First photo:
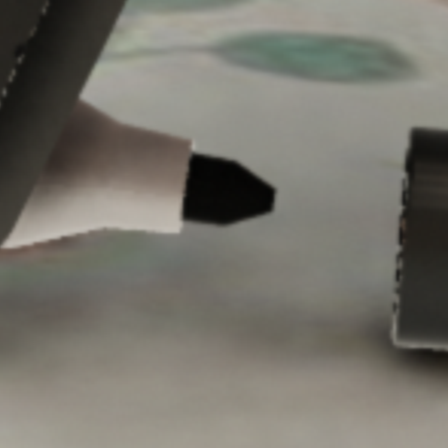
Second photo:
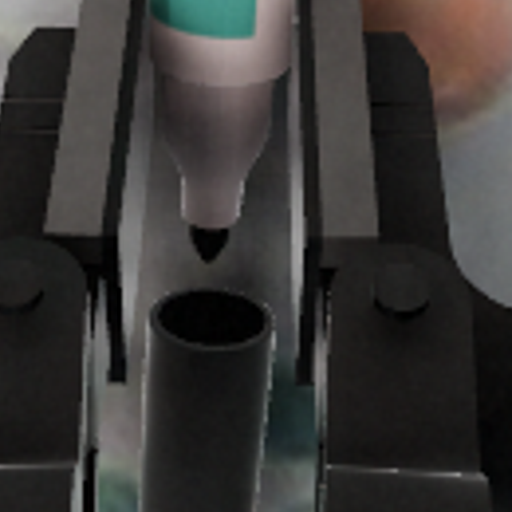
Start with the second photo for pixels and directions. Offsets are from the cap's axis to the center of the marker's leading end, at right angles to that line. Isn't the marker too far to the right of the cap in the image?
No
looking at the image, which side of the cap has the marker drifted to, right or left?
left
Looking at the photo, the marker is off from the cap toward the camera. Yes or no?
Yes
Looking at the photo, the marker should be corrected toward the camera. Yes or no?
No
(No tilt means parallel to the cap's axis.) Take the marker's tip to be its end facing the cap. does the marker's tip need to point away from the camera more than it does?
no
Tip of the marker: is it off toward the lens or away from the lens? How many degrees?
Away from the lens, 5.2°
